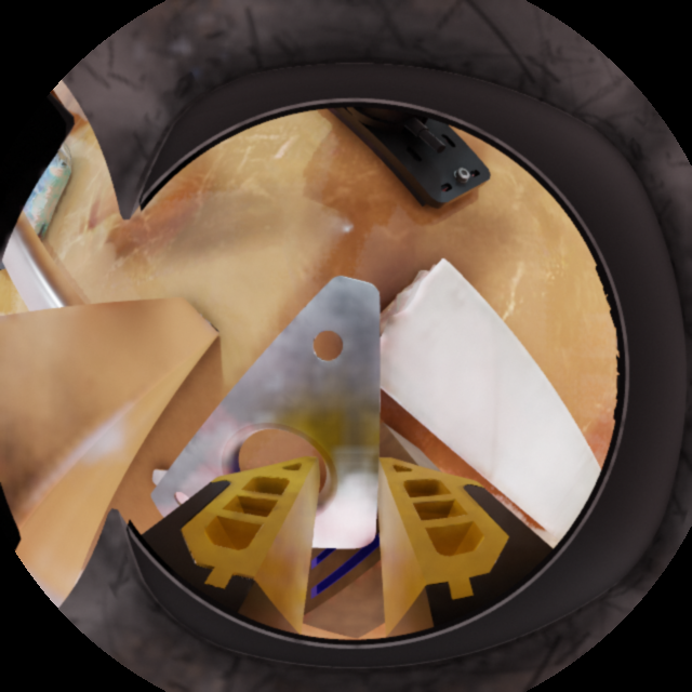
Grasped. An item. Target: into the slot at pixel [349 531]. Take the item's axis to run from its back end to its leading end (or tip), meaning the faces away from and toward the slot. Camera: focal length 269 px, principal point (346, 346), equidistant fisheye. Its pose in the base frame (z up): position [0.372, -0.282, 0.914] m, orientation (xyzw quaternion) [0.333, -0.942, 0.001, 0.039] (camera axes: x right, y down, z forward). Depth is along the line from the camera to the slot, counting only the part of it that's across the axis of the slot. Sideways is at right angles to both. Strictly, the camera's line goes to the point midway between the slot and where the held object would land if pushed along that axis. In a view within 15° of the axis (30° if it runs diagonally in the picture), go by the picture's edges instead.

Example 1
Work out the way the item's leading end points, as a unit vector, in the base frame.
[-1.00, 0.09, 0.03]

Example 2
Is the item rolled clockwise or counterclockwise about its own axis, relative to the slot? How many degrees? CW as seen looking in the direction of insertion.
clockwise, 8 degrees

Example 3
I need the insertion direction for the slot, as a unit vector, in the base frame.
[-1.00, 0.00, 0.00]

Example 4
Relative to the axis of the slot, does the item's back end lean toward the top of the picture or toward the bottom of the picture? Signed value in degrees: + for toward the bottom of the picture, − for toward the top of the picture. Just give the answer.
-5

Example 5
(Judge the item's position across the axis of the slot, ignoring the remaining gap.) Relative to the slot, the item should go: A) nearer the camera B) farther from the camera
B

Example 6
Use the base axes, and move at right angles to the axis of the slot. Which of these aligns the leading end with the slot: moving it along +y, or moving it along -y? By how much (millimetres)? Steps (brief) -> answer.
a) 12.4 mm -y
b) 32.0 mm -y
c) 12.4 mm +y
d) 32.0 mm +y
Move toward the bottom of the picture ≈ -0.9 mm, along [0.00, 0.85, 0.53]
Move to the far side ≈ 24.8 mm, along [0.00, 0.53, -0.85]
y: -0.9 × 0.85 + 24.8 × 0.53 = 12.4 mm
Final answer: c

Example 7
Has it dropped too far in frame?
Yes

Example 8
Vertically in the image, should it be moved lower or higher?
Higher

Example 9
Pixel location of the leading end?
(368, 543)

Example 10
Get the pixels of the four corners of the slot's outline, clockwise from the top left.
(316, 557), (385, 491), (388, 498), (316, 565)

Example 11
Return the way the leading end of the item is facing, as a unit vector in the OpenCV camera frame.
[0.72, 0.70, 0.04]

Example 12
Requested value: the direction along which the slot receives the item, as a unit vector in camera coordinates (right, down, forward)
[0.78, 0.63, 0.07]

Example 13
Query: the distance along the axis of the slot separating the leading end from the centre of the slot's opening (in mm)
2.6 mm

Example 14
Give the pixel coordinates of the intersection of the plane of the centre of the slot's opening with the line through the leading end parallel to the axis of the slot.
(373, 545)

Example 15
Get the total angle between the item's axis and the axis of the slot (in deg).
5 degrees
